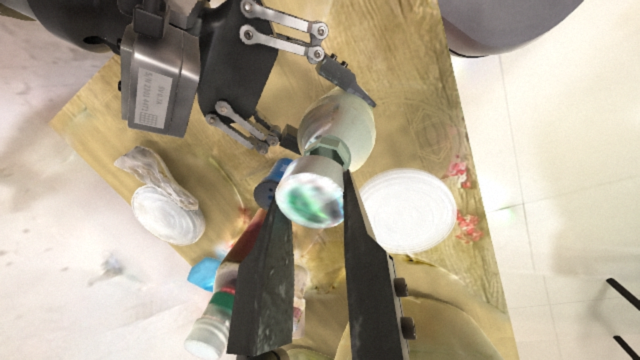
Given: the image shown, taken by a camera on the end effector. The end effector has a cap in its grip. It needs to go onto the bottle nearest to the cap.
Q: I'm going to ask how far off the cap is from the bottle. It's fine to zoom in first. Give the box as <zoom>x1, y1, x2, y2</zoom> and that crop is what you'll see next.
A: <zoom>260, 110, 390, 240</zoom>
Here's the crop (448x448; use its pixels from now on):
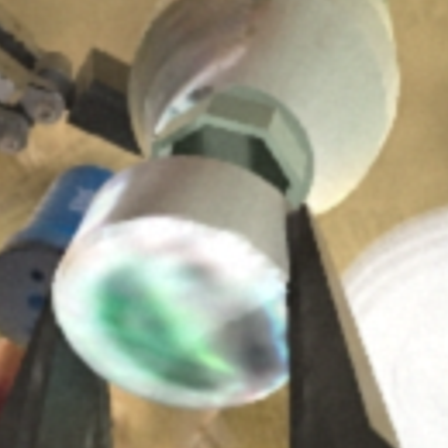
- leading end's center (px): [198, 252]
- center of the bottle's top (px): [219, 192]
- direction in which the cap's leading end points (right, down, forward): [0.15, -0.61, 0.78]
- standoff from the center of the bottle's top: 19.4 mm
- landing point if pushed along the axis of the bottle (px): [221, 191]
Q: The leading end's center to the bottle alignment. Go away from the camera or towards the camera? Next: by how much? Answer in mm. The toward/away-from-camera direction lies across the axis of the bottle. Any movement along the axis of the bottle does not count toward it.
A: away, 0.4 mm
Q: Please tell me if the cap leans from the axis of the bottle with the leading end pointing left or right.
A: left
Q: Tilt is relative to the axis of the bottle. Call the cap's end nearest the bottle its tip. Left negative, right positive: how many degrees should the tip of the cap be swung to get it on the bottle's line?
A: 4°
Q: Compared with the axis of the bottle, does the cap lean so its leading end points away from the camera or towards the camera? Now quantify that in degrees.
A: towards, 9°
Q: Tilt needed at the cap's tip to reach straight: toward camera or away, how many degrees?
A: Away, 9°
